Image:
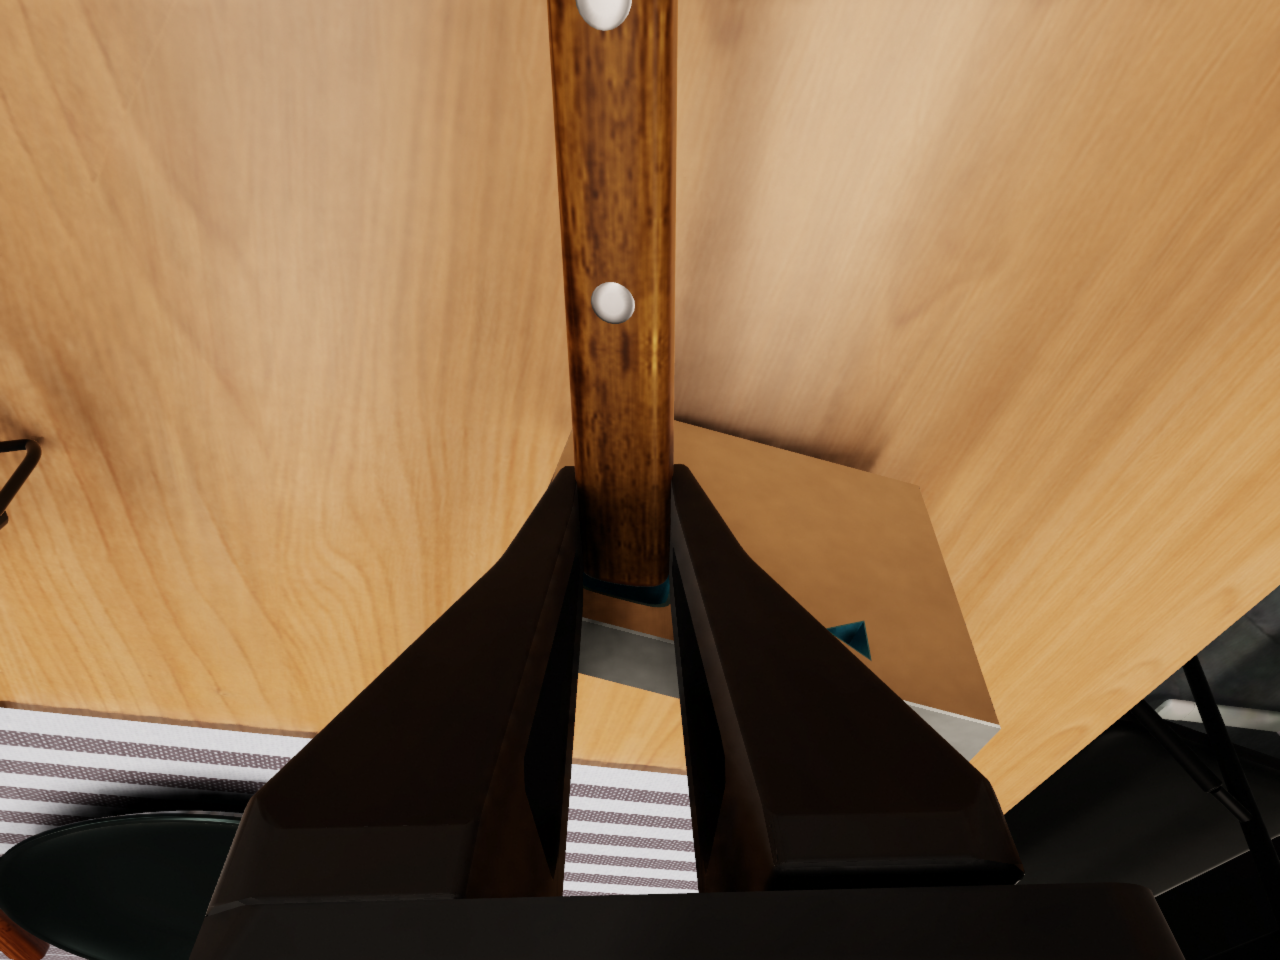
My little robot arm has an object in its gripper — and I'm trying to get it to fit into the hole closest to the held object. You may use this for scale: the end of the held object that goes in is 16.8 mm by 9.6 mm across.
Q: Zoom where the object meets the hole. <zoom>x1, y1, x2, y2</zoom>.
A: <zoom>470, 310, 900, 740</zoom>
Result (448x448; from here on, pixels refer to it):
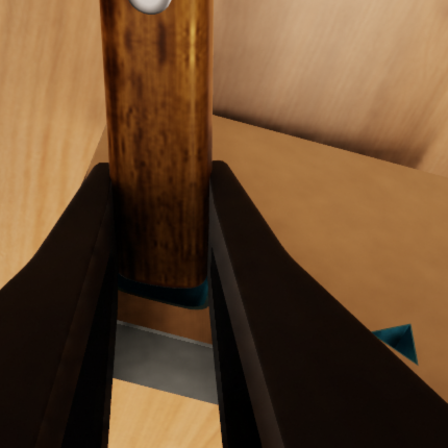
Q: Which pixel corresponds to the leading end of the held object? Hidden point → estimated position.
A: (163, 274)
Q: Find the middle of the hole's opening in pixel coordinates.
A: (161, 277)
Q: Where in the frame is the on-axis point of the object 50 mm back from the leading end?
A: (157, 25)
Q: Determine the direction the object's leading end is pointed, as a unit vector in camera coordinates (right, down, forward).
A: [0.01, 0.78, 0.62]
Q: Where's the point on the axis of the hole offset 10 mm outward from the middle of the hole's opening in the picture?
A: (172, 239)
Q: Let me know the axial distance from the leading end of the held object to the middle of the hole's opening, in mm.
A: 2.7 mm
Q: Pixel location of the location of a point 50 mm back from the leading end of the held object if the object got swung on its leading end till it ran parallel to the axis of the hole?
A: (238, 31)
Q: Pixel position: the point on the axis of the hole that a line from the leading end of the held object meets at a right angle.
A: (164, 267)
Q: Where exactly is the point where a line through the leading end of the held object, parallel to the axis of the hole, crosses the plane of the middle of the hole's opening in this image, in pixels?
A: (160, 284)
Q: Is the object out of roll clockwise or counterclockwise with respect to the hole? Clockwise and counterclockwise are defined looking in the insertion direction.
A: Clockwise
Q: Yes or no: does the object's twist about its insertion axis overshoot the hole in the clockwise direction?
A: Yes
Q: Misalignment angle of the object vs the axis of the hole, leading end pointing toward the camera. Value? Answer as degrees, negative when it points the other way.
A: -3
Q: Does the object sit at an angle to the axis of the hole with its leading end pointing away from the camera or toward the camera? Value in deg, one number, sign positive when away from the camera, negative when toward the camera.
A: 3
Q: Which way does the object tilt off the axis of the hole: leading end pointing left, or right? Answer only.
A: Right
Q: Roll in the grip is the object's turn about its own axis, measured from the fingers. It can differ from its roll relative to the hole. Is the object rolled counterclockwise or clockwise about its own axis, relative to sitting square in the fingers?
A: Clockwise
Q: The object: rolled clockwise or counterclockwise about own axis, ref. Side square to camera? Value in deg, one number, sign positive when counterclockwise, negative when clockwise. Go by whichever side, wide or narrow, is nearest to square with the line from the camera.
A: -13
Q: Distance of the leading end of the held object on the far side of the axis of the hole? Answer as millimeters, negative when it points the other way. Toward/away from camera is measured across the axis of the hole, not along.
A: -1.7
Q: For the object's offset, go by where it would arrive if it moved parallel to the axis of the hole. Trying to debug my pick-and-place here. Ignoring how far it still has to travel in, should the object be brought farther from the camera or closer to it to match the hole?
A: Farther
